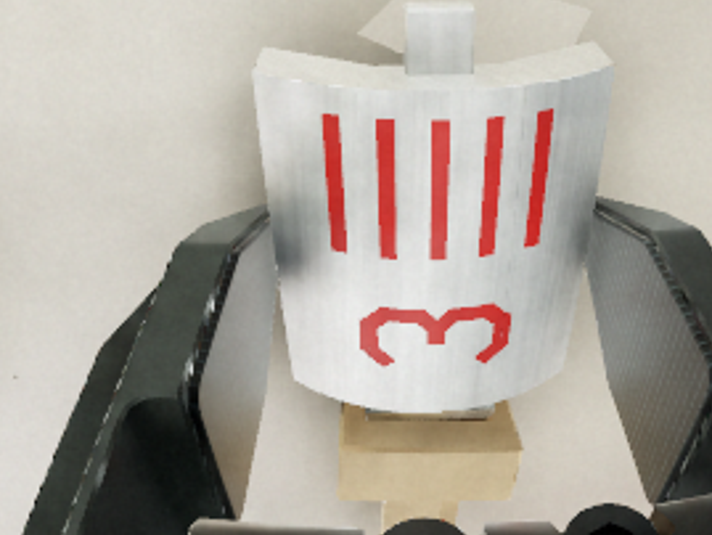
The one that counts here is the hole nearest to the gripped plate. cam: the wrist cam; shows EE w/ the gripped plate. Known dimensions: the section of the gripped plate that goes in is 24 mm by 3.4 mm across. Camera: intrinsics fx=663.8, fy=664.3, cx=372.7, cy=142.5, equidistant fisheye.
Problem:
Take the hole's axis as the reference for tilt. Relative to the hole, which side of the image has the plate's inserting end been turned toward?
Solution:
Right
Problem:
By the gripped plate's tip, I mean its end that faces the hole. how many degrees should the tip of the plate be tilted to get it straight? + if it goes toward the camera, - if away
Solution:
+13°
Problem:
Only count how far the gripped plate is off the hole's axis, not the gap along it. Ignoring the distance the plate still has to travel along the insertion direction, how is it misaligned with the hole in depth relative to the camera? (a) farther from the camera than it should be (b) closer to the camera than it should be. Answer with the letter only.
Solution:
b
